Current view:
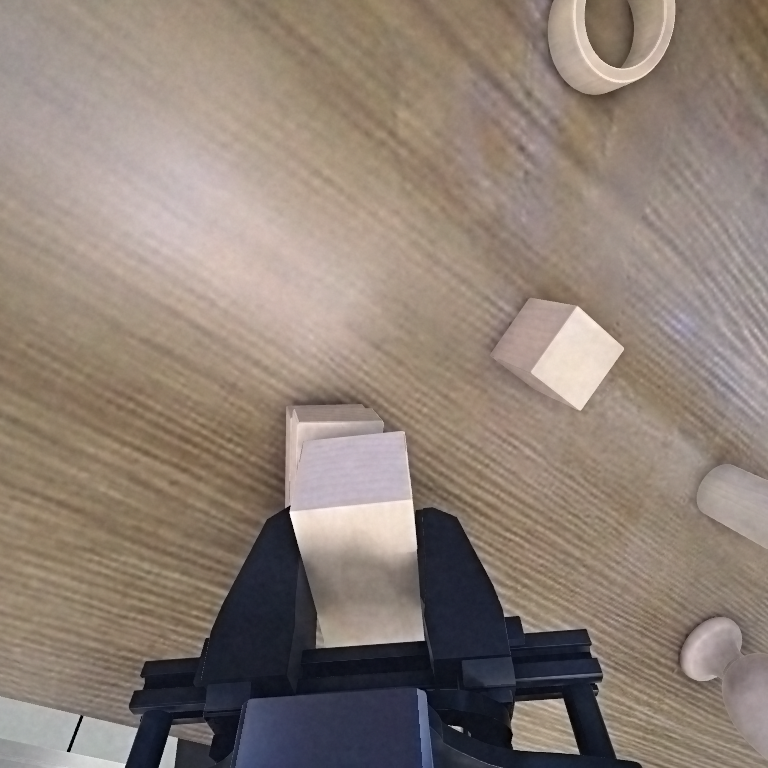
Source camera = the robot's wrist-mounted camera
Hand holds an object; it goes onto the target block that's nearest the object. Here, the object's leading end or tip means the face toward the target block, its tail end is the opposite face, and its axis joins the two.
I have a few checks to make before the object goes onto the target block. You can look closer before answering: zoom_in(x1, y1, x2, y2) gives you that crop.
zoom_in(170, 290, 590, 710)
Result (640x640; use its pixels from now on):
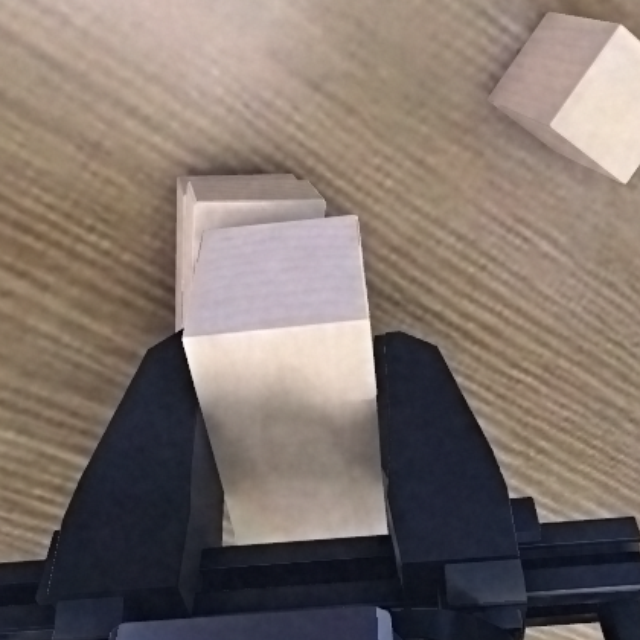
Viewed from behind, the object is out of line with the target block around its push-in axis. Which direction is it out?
Counterclockwise
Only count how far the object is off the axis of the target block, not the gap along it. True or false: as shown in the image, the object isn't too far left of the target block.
True
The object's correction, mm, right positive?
-7.8 mm
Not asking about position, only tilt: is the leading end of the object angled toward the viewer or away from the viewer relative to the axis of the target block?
toward
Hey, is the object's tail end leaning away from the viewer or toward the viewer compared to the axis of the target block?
away
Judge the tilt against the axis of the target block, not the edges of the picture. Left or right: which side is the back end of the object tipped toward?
Left
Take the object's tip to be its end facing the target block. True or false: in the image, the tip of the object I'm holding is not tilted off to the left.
True
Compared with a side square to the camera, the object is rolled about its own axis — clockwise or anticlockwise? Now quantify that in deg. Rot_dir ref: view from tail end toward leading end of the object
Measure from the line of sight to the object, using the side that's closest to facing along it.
anticlockwise, 7 degrees
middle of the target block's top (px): (254, 330)
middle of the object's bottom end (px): (299, 340)
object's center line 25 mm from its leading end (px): (299, 441)
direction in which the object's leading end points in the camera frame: [-0.03, -0.50, 0.87]
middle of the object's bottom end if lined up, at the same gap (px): (265, 358)
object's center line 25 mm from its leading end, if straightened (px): (333, 411)
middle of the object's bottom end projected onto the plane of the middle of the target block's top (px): (285, 313)
